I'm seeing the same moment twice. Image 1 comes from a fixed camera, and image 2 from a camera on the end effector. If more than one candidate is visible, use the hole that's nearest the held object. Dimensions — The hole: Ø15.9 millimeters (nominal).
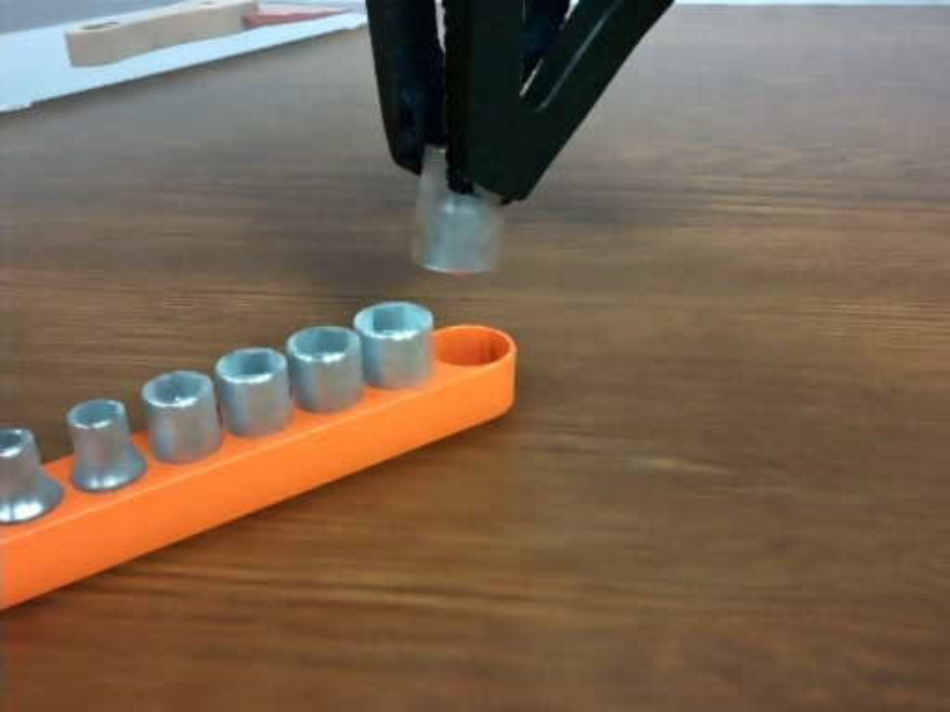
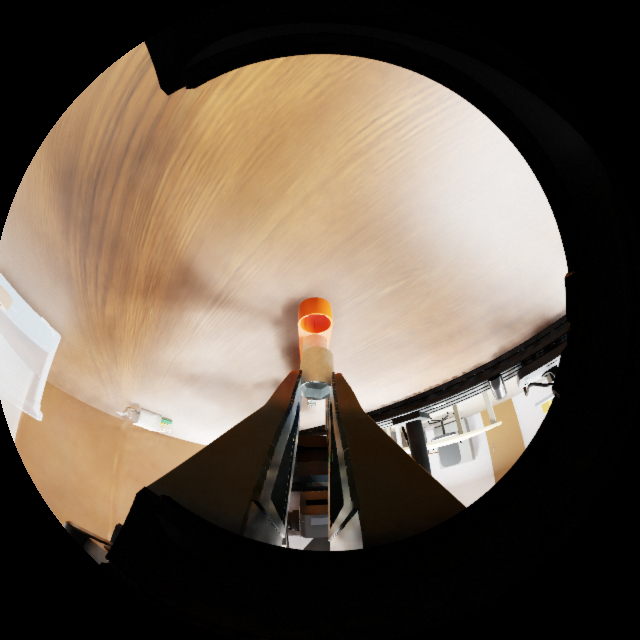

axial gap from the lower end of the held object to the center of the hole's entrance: 17.9 mm
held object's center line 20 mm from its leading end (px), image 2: [316, 390]
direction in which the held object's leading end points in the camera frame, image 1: [-0.14, 0.95, 0.29]
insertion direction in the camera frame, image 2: [-0.04, -0.78, 0.63]
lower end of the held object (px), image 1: [454, 264]
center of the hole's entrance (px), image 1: [468, 345]
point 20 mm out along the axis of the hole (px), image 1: [467, 248]
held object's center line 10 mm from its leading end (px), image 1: [461, 209]
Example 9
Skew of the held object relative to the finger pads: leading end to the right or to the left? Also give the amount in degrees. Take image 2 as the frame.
left, 1 degree
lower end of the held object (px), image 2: [317, 357]
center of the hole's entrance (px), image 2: [315, 324]
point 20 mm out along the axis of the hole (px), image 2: [316, 357]
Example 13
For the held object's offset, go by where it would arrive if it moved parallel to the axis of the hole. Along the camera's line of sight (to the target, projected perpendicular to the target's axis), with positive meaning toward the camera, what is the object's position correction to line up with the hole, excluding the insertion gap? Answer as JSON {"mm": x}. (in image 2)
{"mm": 3.4}
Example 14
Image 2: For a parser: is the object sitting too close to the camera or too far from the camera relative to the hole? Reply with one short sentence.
It is too far from the camera.
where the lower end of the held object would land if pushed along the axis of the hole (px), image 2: [316, 328]
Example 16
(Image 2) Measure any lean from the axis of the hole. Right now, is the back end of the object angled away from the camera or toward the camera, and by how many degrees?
Toward the camera, 14 degrees
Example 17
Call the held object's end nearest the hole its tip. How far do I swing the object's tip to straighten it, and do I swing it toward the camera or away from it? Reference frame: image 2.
14°, toward the camera
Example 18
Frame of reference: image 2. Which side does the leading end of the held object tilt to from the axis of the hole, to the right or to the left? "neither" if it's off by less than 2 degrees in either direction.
right
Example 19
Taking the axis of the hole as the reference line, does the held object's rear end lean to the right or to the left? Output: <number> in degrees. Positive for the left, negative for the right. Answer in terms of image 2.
+3
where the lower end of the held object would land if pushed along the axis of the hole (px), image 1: [455, 352]
